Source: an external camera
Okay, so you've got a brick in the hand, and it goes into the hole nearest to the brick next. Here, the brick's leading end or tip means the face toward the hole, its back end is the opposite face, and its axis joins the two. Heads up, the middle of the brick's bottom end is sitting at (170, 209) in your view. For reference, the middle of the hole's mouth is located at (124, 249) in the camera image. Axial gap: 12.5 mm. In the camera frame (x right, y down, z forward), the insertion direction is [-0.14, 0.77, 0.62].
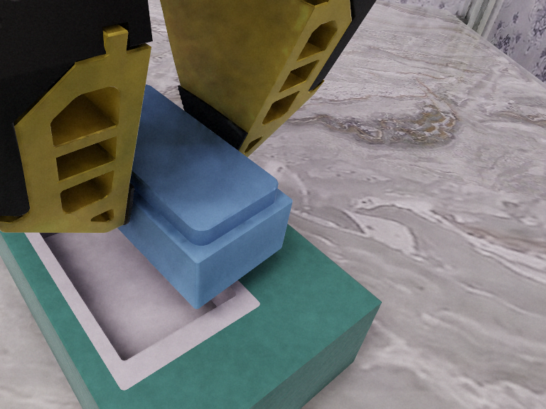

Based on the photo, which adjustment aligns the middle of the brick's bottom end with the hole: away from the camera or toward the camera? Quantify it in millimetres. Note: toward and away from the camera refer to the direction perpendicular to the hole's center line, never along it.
2.8 mm toward
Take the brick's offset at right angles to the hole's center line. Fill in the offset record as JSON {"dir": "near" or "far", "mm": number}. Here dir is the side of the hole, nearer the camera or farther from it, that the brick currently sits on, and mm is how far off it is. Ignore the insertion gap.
{"dir": "far", "mm": 2.8}
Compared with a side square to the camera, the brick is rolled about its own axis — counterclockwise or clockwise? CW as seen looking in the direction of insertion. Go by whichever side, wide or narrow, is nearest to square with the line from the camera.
counterclockwise
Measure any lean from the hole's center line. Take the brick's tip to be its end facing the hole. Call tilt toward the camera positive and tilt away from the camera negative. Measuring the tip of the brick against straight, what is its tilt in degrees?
-5°
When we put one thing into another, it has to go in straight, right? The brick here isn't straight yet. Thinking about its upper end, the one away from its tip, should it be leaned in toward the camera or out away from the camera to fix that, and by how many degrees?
Out away from the camera, 5 degrees.
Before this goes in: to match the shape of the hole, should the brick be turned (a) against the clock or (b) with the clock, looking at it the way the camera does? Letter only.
b
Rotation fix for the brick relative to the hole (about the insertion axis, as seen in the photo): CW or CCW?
CW
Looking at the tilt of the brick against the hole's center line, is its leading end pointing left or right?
right
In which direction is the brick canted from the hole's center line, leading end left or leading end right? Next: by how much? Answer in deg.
2 degrees right
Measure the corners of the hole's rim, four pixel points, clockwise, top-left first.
(24, 209), (126, 176), (237, 294), (122, 362)
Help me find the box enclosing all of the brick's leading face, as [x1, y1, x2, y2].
[65, 139, 283, 310]
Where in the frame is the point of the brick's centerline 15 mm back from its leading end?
(168, 171)
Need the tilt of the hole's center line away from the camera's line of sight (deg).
45
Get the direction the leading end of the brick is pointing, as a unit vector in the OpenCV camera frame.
[-0.14, 0.71, 0.69]
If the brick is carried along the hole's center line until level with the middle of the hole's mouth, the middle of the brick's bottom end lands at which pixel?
(171, 239)
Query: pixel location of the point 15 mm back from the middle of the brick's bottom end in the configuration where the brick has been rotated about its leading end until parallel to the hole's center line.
(170, 168)
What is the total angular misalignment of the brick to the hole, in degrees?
6
